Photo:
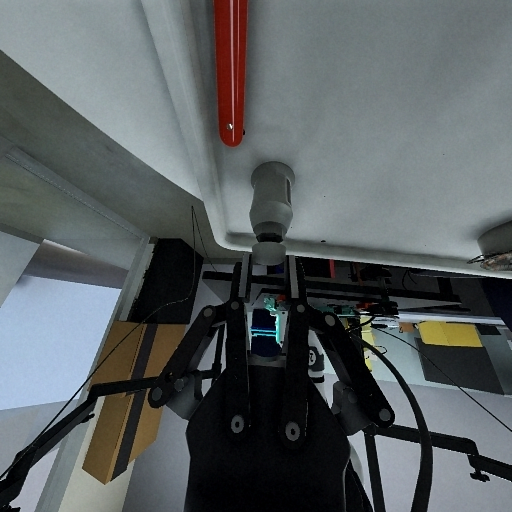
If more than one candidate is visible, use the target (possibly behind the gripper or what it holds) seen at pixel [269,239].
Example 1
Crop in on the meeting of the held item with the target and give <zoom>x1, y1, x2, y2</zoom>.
<zoom>210, 190, 310, 290</zoom>
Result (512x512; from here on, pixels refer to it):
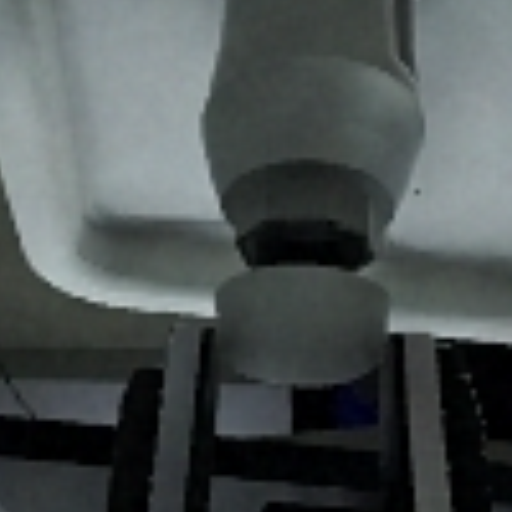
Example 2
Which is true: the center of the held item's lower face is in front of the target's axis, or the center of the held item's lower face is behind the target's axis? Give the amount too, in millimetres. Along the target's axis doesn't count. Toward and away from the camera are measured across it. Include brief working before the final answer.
Leading end at (301, 305), target at (305, 251)
Gap along the axis ≈ 8.5 mm
Pushed straight on, it lands at (304, 260)
Its miss has a component of 9.0 px away from the viewer
Scale that way ≈ 2.81 px/mm
Offset = 9.0 / 2.81 = 3.2 mm
=> behind, 3.2 mm
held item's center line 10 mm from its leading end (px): (300, 361)
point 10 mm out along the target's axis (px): (302, 305)
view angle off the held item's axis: 65°
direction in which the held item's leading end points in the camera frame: [0.06, -0.92, 0.38]
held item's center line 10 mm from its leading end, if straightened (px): (298, 361)
